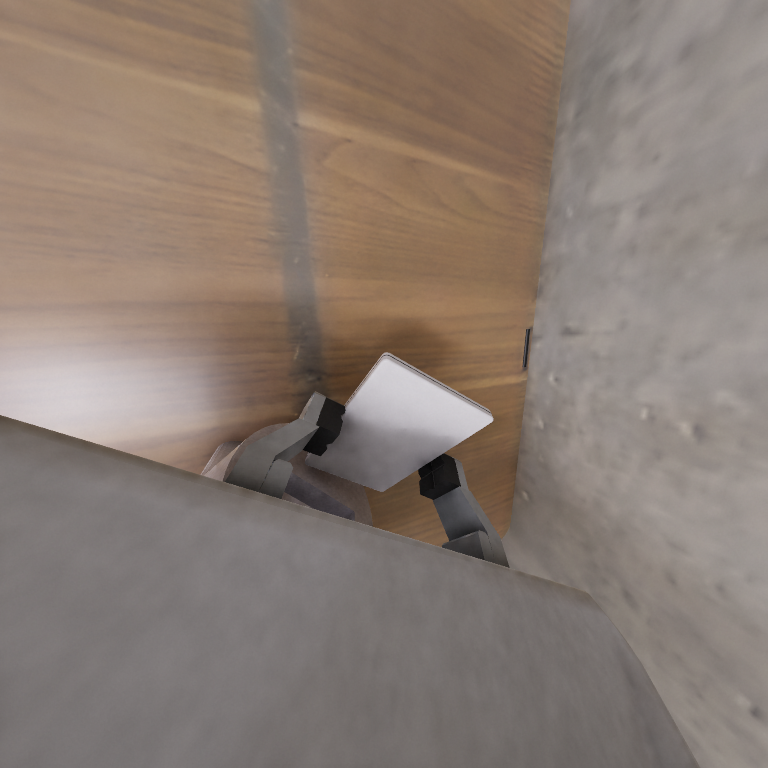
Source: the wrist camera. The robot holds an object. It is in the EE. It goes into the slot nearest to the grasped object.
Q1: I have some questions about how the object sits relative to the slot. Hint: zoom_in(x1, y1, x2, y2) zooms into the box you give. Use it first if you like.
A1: zoom_in(140, 330, 470, 660)
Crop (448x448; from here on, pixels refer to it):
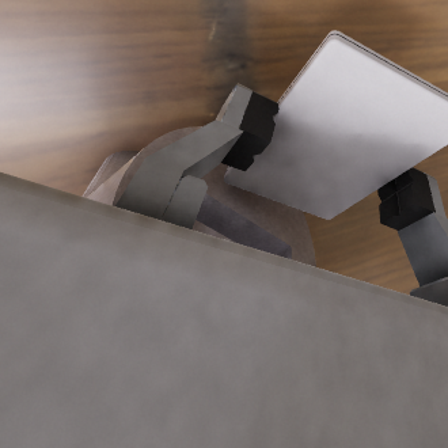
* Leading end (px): (278, 196)
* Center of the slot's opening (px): (239, 228)
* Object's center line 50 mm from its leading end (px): (347, 136)
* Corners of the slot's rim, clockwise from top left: (181, 178), (291, 246), (290, 273), (169, 204)
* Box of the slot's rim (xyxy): [169, 178, 291, 273]
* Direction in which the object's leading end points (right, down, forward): [-0.57, 0.63, 0.53]
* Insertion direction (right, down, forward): [-0.77, 0.59, 0.25]
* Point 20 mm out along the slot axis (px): (277, 203)
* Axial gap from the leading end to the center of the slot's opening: 9.1 mm
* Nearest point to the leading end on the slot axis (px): (256, 217)
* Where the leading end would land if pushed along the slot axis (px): (263, 207)
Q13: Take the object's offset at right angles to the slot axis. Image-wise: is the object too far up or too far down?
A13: Too far up
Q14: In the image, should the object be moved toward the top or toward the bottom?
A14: Bottom
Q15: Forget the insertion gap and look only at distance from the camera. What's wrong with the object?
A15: Too far from the camera.
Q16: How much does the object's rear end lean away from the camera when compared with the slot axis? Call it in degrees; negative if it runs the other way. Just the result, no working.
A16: -20
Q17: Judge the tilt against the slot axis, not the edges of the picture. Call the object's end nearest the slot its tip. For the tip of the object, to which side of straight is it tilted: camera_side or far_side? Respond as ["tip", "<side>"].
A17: ["tip", "far_side"]
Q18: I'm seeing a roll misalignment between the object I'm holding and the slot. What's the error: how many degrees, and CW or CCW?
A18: 2° CCW
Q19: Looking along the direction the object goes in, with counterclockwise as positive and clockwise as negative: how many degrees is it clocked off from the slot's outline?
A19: 2°
